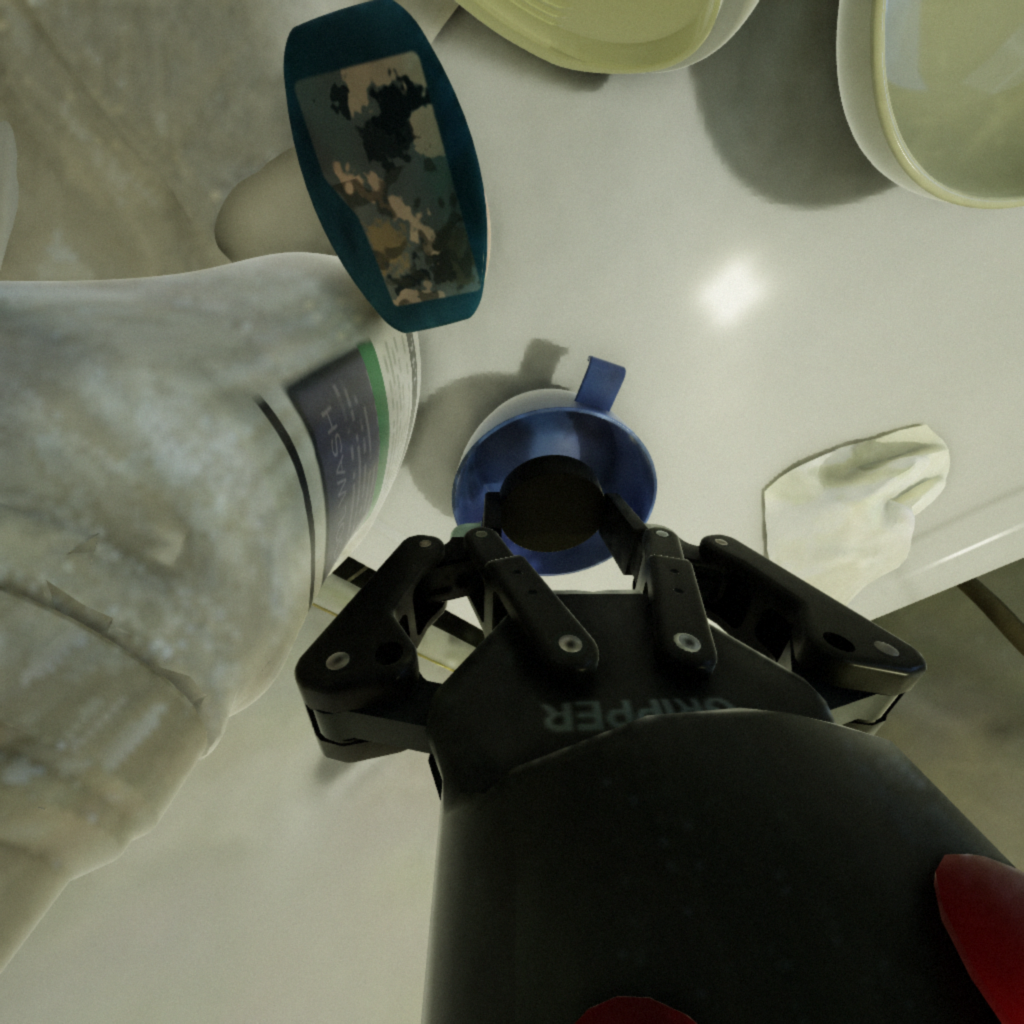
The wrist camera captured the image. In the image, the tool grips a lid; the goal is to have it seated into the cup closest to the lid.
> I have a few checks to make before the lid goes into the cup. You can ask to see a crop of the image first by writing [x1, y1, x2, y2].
[310, 250, 700, 640]
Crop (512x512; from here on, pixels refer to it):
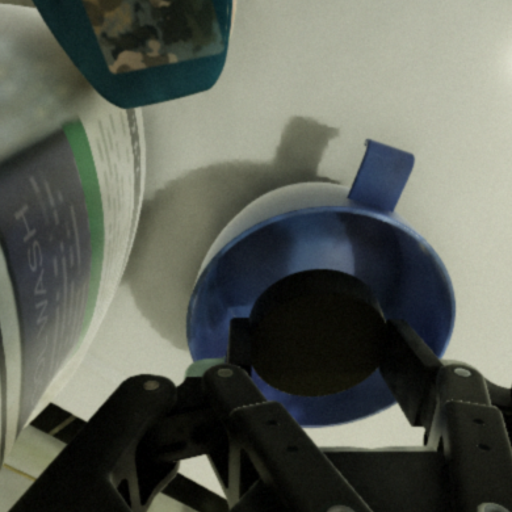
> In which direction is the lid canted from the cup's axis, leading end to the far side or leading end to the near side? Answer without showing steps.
near side
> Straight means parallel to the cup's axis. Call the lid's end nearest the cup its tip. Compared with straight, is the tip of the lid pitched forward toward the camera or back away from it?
The tip is pitched forward toward the camera.
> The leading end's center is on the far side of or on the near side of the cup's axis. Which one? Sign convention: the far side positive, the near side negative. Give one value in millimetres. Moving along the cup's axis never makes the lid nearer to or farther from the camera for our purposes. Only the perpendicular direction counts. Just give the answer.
-10.9
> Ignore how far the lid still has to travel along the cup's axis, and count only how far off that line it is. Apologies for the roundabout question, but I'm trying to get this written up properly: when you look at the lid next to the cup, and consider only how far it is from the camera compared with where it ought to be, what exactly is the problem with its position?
It's too close to the camera
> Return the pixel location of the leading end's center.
[314, 324]
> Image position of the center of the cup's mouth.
[319, 336]
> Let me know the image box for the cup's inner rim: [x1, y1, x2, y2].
[190, 212, 450, 425]
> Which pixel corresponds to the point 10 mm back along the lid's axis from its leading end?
[317, 342]
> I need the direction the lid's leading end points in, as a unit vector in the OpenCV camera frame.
[-0.04, -0.67, 0.74]
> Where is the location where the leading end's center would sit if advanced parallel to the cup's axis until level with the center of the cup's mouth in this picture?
[312, 314]
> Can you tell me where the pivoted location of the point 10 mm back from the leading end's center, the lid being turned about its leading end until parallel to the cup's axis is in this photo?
[316, 340]
